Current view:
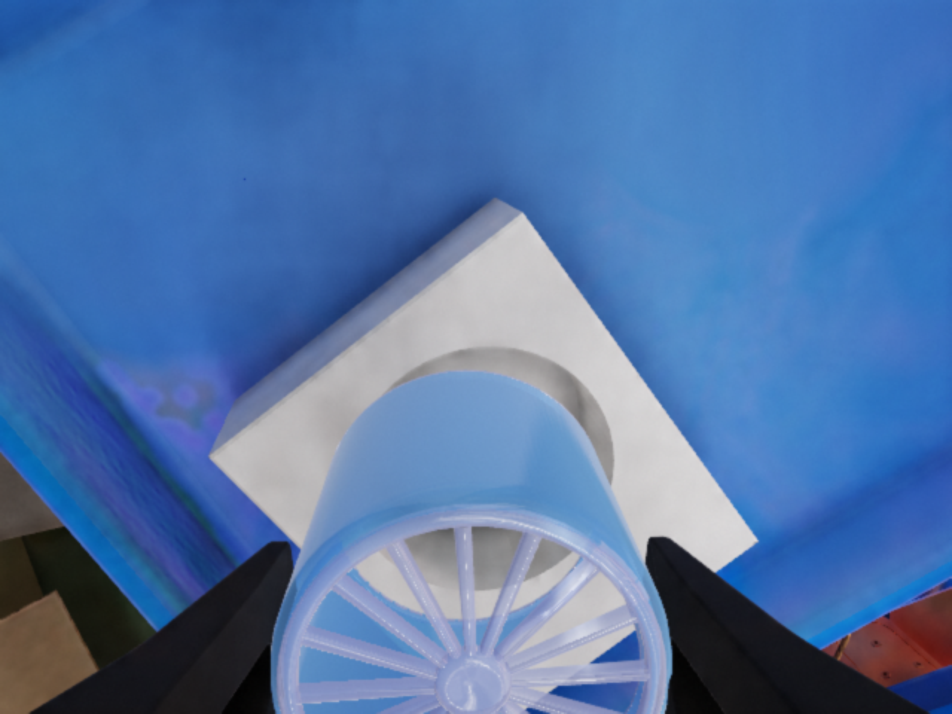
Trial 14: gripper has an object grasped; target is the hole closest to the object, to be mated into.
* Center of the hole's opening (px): [484, 474]
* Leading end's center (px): [465, 503]
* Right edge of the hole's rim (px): [611, 434]
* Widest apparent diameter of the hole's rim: 267 px
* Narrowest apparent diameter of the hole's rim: 240 px
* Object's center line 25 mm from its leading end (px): [468, 569]
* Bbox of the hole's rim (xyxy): [349, 346, 613, 591]
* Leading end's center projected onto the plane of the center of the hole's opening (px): [454, 460]
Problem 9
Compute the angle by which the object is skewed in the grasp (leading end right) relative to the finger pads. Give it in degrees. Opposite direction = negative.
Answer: -1
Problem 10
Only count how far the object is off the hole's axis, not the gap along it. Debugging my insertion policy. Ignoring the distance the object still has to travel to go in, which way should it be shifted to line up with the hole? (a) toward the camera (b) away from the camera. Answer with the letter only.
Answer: b
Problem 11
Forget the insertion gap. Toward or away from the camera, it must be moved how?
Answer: Away from the camera
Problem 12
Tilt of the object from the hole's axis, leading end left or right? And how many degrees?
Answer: 5 degrees right
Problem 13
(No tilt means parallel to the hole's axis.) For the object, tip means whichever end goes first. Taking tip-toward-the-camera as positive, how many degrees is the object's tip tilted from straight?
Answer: -3 degrees
